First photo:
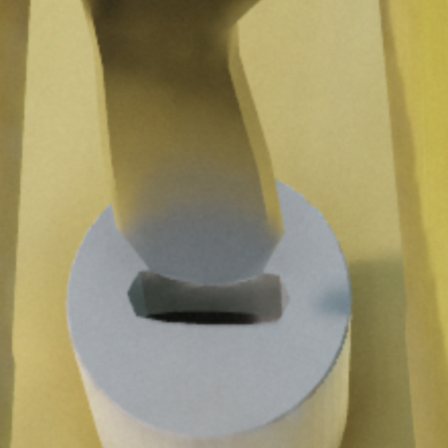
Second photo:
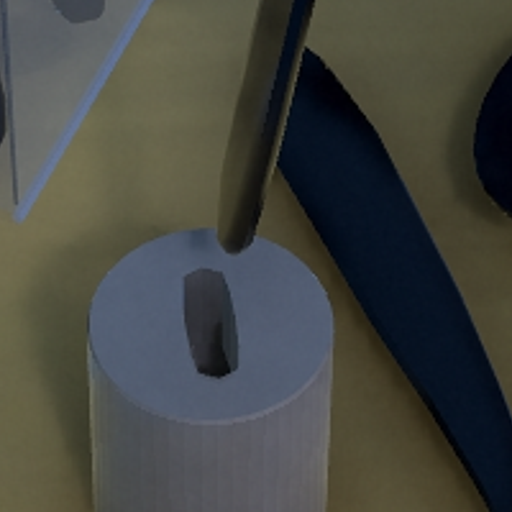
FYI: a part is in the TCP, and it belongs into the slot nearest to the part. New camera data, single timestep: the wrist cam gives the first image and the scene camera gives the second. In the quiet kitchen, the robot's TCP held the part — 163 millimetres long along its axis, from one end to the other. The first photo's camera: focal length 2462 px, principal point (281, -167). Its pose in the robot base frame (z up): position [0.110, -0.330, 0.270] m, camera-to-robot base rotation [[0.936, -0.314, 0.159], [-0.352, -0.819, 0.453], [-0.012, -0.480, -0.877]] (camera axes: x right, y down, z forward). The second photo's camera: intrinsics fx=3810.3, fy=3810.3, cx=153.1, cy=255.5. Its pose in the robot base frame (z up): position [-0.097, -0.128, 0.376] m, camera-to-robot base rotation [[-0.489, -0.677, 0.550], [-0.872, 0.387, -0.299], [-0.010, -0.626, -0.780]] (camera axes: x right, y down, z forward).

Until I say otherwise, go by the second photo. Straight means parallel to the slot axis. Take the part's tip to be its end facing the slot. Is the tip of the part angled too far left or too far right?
Too far left
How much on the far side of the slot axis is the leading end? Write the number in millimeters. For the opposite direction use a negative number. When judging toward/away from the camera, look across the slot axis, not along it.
0.7
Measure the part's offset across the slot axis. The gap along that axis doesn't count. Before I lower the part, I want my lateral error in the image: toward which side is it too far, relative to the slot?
The right.
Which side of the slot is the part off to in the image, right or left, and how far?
Right, 2.0 mm
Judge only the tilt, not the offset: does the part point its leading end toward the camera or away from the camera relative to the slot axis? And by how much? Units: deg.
toward, 3 deg
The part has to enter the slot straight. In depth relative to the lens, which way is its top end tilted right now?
Away from the lens
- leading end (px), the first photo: (206, 270)
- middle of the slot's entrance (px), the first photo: (208, 296)
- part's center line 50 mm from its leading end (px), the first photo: (201, 151)
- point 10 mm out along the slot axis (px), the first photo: (204, 261)
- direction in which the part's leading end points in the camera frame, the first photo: [-0.02, 0.34, 0.94]
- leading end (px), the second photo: (229, 238)
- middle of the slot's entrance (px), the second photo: (210, 322)
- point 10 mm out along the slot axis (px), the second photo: (210, 265)
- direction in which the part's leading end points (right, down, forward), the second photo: [-0.14, 0.66, 0.73]
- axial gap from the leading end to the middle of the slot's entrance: 13.9 mm
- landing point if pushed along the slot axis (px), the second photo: (228, 317)
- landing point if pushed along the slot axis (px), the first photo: (212, 317)
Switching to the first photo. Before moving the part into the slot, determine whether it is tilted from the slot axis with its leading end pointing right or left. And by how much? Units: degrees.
left, 1 deg
